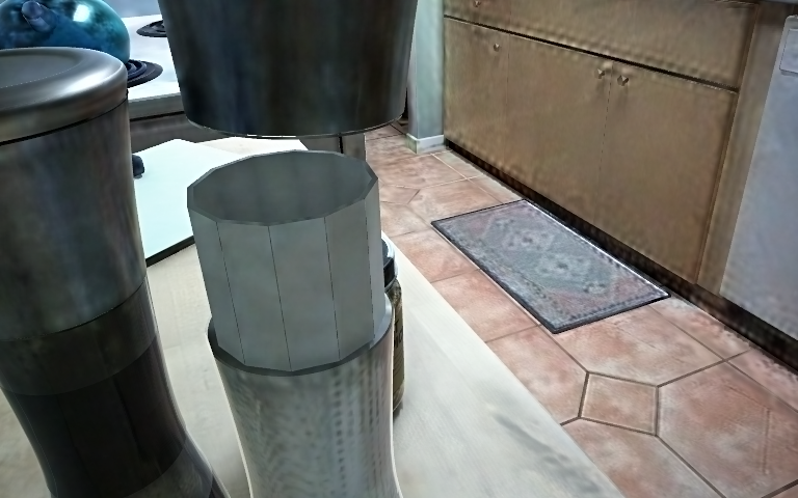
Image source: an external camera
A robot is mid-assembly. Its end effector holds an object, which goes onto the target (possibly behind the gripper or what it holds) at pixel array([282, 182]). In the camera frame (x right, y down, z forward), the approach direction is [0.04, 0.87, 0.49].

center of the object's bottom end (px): (297, 110)
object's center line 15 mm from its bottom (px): (293, 41)
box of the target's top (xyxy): [186, 149, 376, 225]
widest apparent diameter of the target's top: 192 px
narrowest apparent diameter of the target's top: 73 px
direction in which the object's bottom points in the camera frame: [-0.02, 0.90, 0.44]
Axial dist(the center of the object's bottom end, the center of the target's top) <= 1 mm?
no
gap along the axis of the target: 14 mm
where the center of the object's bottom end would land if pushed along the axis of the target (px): (304, 168)
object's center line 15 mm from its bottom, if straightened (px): (289, 41)
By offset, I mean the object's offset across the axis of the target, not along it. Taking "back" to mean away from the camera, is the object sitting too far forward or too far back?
too far back
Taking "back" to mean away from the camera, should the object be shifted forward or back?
forward
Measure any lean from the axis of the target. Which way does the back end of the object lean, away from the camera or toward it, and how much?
Away from the camera, 3 degrees.
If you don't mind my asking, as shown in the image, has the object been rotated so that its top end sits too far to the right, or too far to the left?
Its top end sits 4° too far to the right.
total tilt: 5°
